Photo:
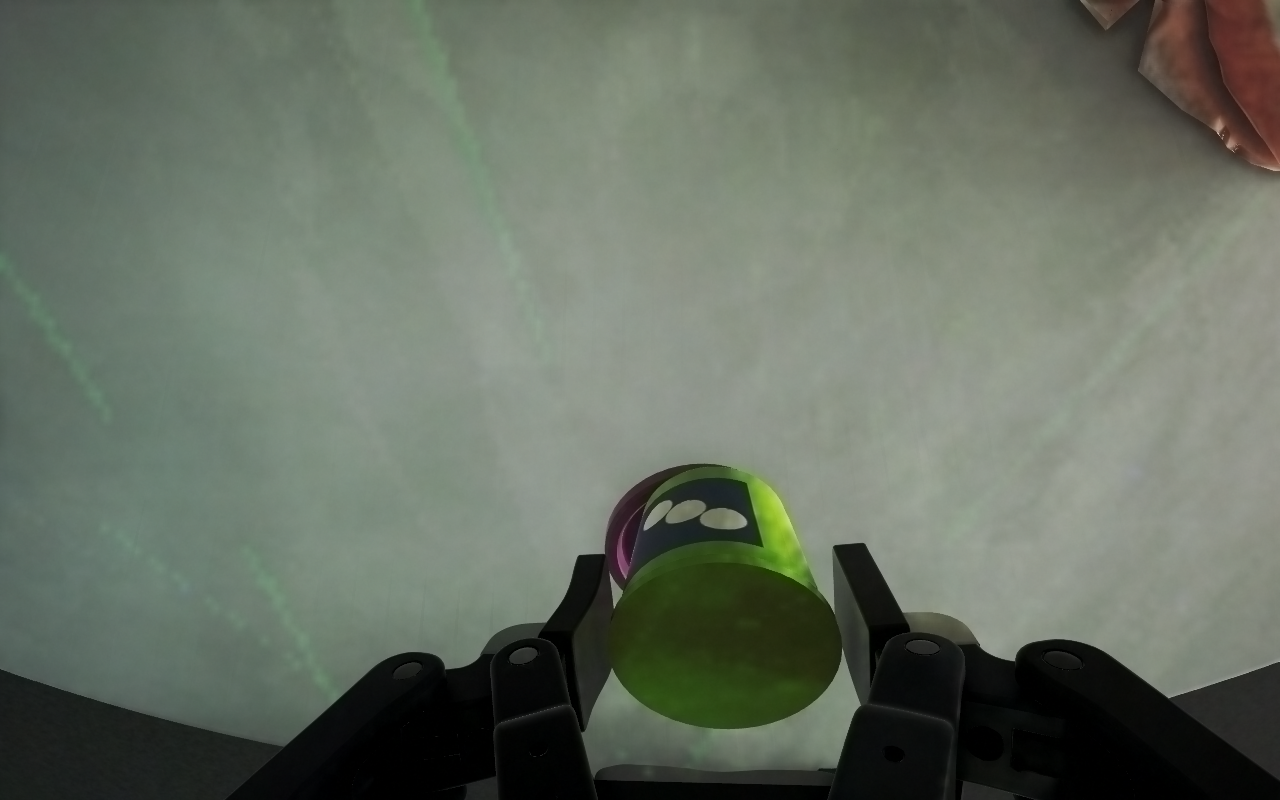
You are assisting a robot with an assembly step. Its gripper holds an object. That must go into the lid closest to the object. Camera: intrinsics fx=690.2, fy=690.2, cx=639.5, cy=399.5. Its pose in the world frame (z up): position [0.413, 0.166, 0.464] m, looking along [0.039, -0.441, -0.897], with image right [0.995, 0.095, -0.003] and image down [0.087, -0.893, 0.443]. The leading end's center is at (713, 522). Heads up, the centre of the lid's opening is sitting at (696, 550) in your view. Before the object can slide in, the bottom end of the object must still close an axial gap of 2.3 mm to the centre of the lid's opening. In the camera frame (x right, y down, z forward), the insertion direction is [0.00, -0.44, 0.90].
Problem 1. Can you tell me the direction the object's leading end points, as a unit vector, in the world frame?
[0.09, -0.02, -1.00]
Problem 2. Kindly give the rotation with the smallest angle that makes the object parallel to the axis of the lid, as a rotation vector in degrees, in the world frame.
[1, 5, 0]
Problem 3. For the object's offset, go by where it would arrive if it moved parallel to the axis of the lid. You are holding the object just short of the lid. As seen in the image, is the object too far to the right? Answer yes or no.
Yes
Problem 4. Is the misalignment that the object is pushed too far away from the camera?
No
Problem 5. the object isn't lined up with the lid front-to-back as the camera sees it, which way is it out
forward, toward the camera
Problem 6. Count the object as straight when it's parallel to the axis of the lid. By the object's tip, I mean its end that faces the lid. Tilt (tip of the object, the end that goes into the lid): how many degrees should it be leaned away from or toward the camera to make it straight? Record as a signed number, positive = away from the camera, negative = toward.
-2°
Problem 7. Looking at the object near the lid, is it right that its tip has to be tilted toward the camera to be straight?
Yes
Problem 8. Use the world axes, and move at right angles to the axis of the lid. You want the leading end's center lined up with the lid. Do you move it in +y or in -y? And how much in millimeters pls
-y, 11.5 mm
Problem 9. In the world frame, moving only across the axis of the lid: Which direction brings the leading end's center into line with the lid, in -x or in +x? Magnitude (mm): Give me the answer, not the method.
-x, 2.9 mm
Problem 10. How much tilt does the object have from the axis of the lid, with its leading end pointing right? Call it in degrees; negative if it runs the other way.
+5
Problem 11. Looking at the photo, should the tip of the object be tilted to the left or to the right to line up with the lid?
To the left.
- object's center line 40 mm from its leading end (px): (713, 630)
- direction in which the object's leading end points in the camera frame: [0.09, -0.42, 0.90]
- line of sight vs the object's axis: 35 degrees
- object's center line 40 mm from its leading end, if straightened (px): (730, 635)
